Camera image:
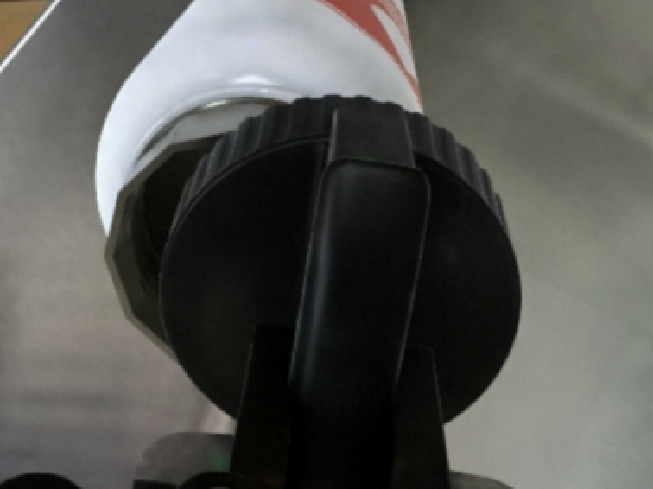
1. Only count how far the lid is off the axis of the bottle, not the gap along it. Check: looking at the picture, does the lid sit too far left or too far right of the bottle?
Too far right
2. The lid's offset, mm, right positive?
20.3 mm
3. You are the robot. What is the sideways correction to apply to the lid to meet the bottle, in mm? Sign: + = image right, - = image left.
-20.3 mm
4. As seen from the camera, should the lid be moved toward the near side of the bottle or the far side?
far
